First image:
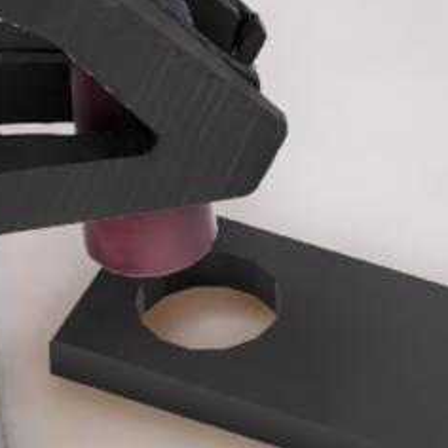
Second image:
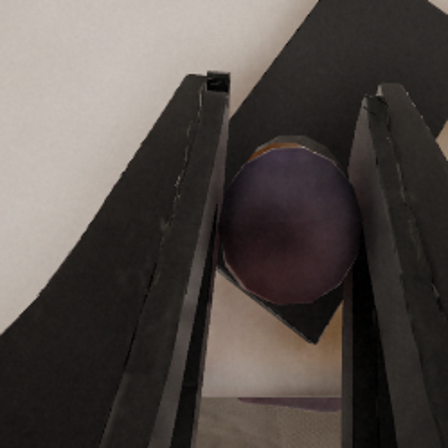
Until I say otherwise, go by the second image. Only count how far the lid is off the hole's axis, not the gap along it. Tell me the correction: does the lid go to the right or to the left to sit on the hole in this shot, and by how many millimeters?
To the right, 4 millimeters

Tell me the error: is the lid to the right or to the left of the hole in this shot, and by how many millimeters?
To the left, 4 millimeters

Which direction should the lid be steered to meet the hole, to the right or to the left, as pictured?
It should be steered to the right.

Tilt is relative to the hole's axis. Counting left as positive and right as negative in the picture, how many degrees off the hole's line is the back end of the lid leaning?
8°

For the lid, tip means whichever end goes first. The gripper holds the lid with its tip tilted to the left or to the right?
The tip is tilted to the right.

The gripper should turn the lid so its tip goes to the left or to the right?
So the tip goes to the left.

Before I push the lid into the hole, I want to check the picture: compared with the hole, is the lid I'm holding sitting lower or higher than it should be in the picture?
lower

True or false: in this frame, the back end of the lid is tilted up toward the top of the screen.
False
